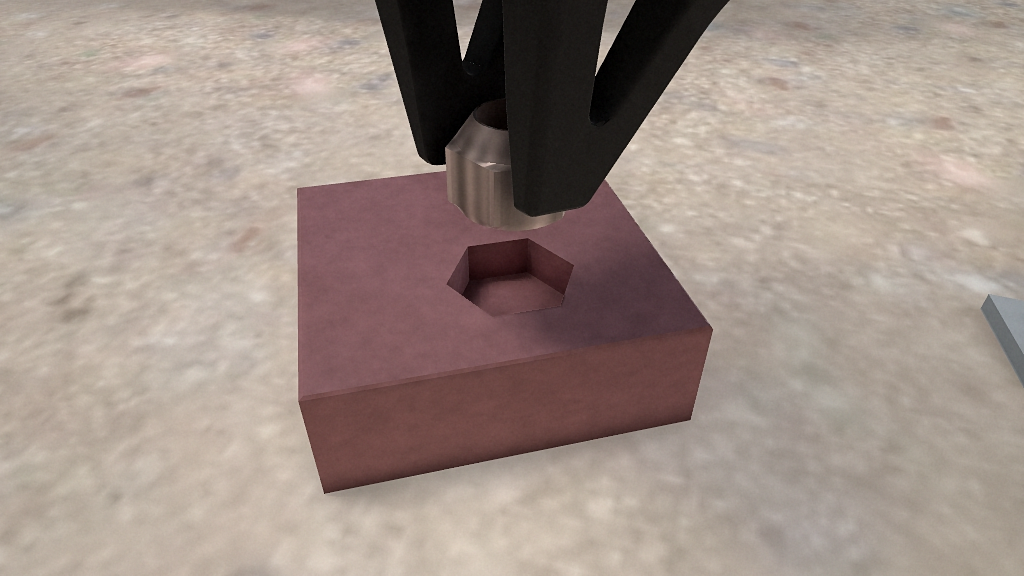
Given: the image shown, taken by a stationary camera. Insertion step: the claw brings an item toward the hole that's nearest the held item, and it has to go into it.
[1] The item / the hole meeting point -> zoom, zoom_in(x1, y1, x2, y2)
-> zoom_in(260, 150, 630, 520)
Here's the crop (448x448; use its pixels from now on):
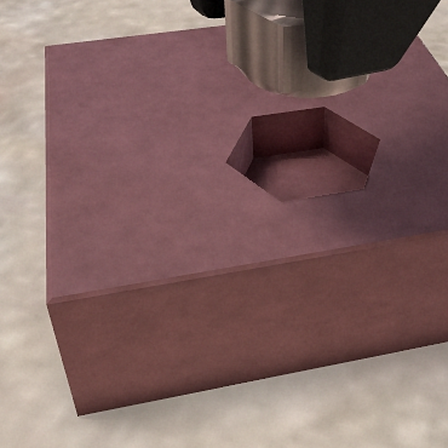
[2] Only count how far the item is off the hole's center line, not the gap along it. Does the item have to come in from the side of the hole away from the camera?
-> No
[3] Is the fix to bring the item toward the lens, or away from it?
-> Away from the lens, 10.9 mm.
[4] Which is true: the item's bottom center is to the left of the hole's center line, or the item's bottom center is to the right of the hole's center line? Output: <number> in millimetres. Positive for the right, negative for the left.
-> 0.3
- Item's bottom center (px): [306, 62]
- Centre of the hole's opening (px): [304, 150]
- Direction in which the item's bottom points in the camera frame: [-0.01, 0.80, 0.61]
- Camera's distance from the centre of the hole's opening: 13.8 cm
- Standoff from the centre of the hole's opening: 23.8 mm
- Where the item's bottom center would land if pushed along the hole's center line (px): [305, 193]
